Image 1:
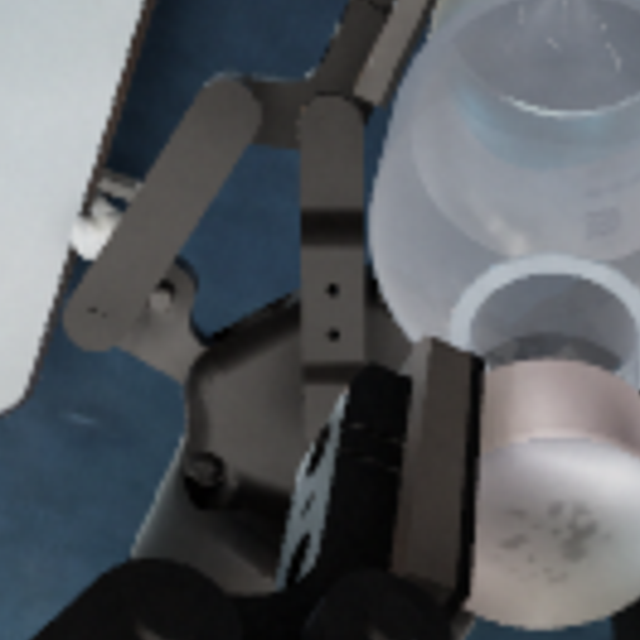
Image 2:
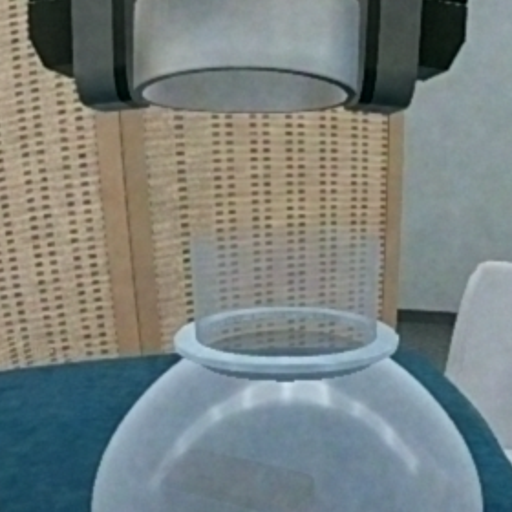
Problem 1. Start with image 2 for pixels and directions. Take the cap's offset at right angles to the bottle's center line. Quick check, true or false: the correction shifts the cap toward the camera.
True

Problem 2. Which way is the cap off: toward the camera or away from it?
Away from the camera, 7.6 mm.

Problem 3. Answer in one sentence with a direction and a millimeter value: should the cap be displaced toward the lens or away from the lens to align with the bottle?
It should be displaced 7.6 mm toward the lens.

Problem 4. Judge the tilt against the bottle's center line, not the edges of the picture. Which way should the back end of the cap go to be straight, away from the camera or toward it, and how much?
Toward the camera, 8 degrees.

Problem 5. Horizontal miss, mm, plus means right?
-4.8 mm

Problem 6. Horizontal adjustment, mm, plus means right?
4.8 mm

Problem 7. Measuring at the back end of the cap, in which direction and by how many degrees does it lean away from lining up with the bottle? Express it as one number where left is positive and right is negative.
-3°

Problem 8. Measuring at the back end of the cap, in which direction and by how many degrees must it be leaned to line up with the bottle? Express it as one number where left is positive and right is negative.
+3°

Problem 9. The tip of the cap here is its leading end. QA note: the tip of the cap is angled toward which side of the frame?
Left
